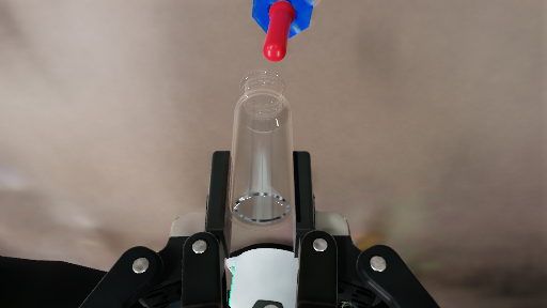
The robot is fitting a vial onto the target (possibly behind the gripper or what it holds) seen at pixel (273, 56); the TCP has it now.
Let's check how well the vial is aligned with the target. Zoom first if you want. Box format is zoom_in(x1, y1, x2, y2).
zoom_in(190, 30, 310, 150)
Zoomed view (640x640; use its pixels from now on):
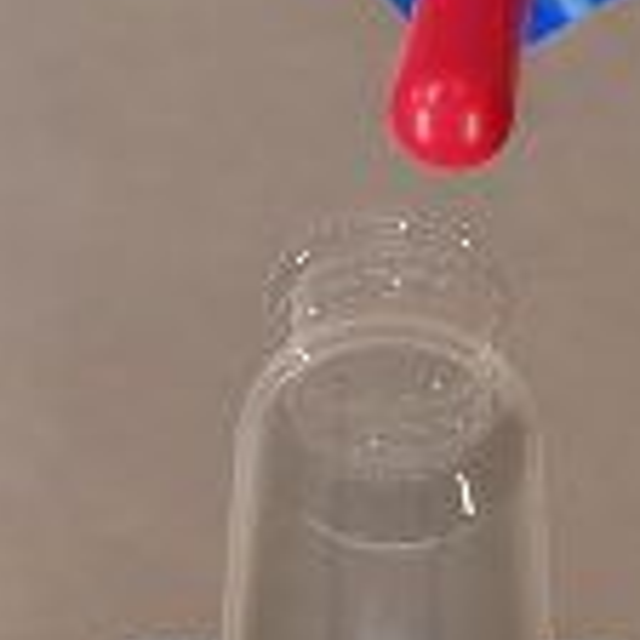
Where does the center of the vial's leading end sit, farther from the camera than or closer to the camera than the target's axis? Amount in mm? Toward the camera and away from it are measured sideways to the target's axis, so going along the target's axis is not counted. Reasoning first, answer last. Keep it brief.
Leading end at [390, 300], target at [445, 140]
Gap along the axis ≈ 21.3 mm
Pushed straight on, it lands at [420, 162]
Its miss has a component of 27.1 px farther from the camera
Scale that way ≈ 8.22 px/mm
Offset = 27.1 / 8.22 = 3.3 mm
Answer: farther, 3.3 mm
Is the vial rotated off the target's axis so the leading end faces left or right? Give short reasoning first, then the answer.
Leading end at [390, 300]
30 mm back along its center line: [388, 538]
If it were straight, that would be at [340, 531]
The difference has a component of 48.3 px right
At about 11.81 px/mm, that's 48.3 / 11.81 = 4.1 mm
Its back end leans asin(4.1 / 30) = 8° that way, so its leading end points left
Answer: left
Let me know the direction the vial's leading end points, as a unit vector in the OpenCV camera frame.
[-0.01, -0.78, 0.62]
